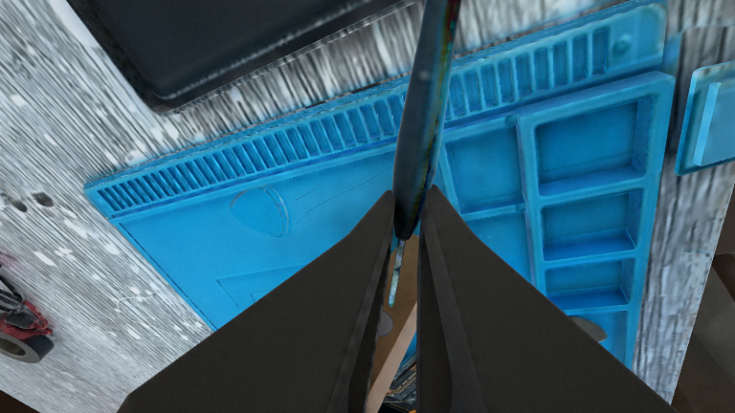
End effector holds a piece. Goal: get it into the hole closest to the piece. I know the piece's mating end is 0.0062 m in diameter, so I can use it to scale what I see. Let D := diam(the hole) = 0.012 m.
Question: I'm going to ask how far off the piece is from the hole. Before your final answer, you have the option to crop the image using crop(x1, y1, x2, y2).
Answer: crop(320, 210, 500, 390)
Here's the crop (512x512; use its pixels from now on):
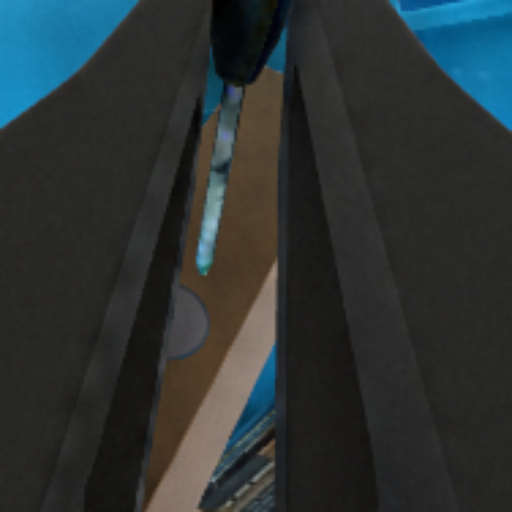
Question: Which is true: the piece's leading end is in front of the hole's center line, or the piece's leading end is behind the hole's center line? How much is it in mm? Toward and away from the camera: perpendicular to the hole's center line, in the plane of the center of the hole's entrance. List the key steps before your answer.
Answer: Leading end at (202, 273), hole at (164, 319)
Gap along the axis ≈ 15.5 mm
Pushed straight in, it lands at (188, 343)
Its miss has a component of 18.4 px toward the viewer
Scale that way ≈ 6.14 px/mm
Offset = 18.4 / 6.14 = 3.0 mm
Answer: in front, 3.0 mm
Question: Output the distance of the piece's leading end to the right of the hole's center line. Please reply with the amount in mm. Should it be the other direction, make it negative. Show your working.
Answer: Leading end at (202, 273), hole at (164, 319)
Gap along the axis ≈ 15.5 mm
Pushed straight in, it lands at (188, 343)
Its miss has a component of 27.6 px to the right
Scale that way ≈ 7.06 px/mm
Offset = 27.6 / 7.06 = 3.9 mm
Answer: 3.9
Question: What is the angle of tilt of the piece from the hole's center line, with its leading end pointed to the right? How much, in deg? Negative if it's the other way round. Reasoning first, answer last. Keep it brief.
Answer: Leading end at (202, 273)
30 mm back along its center line: (232, 98)
If it were straight, that would be at (235, 102)
The difference has a component of 3.7 px to the left
At about 9.0 px/mm, that's 3.7 / 9.0 = 0.4 mm
Its rear end leans asin(0.4 / 30) = 1° that way, so its leading end points to the right
Answer: 1
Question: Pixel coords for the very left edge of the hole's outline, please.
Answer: (123, 309)
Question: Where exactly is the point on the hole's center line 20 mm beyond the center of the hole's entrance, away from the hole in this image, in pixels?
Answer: (180, 226)
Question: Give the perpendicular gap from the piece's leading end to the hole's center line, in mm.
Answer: 4.9 mm
